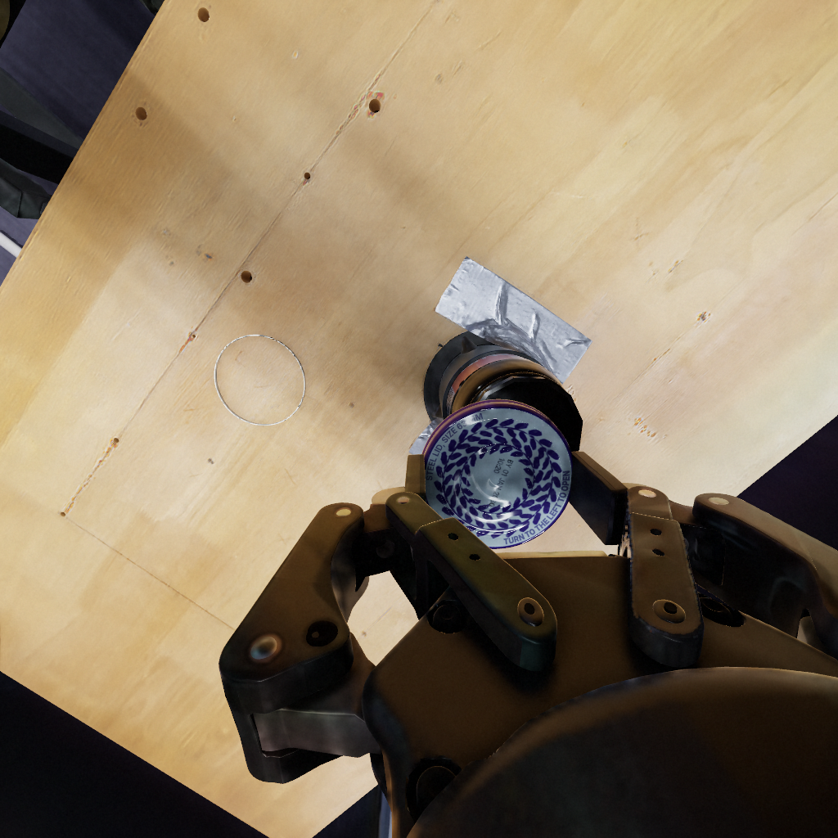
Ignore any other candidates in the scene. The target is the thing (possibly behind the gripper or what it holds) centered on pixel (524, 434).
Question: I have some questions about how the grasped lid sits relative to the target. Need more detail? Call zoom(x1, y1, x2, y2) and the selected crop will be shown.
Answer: zoom(310, 300, 620, 610)
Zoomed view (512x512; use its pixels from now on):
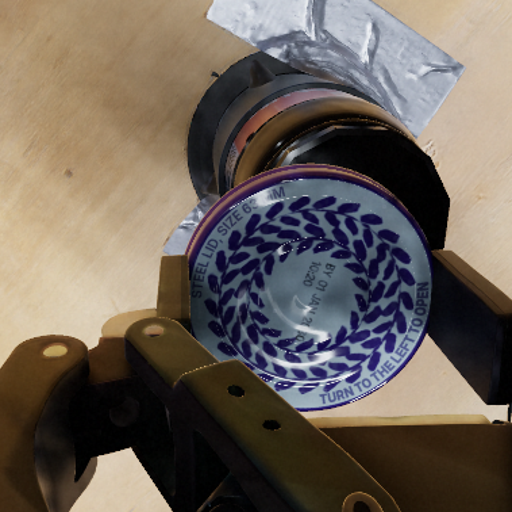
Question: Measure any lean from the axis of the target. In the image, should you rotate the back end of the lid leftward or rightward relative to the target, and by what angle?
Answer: Leftward, 2°
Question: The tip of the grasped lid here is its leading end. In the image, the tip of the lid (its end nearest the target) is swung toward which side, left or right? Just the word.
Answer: left
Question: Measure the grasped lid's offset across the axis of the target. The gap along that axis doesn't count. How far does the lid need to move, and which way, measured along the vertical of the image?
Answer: 10 mm toward the top
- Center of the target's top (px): (353, 222)
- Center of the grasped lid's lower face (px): (303, 286)
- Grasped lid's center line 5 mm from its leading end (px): (307, 293)
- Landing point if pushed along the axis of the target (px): (288, 250)
